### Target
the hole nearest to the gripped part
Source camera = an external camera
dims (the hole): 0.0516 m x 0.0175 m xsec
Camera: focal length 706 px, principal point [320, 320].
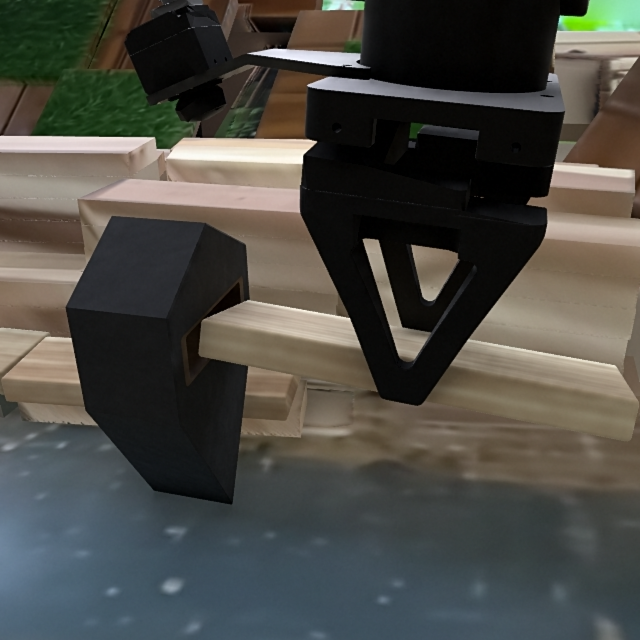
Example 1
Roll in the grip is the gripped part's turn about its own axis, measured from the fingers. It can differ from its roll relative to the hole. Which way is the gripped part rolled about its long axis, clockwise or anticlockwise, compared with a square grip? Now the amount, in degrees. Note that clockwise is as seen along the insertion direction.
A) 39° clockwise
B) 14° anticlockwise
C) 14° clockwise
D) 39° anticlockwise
C
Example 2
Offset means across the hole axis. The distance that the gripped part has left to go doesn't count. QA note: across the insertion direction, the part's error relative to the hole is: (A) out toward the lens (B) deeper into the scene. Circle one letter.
B
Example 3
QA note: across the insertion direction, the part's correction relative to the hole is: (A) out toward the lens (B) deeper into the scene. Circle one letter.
A
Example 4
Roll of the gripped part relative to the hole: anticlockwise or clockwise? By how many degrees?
16° clockwise
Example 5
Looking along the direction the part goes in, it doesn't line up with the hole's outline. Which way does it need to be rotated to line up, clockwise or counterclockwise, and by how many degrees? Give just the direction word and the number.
counterclockwise 16
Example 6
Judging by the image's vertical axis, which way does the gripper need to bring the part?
Down
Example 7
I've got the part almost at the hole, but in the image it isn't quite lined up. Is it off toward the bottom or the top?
top
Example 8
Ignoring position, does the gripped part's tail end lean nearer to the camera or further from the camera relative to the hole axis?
further
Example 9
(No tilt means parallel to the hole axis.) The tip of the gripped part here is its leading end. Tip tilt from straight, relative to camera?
2° toward the camera.
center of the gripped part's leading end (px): [223, 325]
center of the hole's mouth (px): [216, 327]
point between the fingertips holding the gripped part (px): [412, 367]
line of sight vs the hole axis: 67°
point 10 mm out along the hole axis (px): [240, 330]
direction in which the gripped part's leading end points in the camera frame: [-0.96, -0.17, 0.22]
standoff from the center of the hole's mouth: 2 mm
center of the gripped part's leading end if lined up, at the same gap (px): [221, 327]
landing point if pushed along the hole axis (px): [219, 325]
